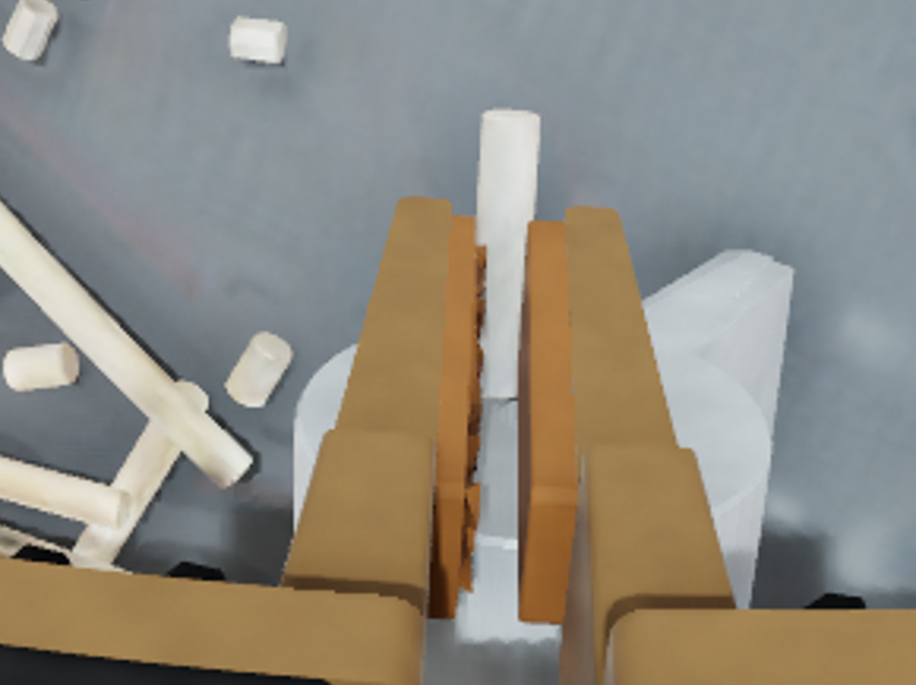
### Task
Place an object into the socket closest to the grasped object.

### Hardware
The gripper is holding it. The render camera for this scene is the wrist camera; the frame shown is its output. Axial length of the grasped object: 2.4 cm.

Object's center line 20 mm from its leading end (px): (509, 156)
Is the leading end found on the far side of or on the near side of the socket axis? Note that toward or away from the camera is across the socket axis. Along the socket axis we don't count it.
Far side
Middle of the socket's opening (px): (534, 415)
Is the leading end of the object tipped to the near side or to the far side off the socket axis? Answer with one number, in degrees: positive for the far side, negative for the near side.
-11
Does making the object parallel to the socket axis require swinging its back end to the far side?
No
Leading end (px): (494, 391)
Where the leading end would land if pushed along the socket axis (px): (493, 400)
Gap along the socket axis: 0.9 mm
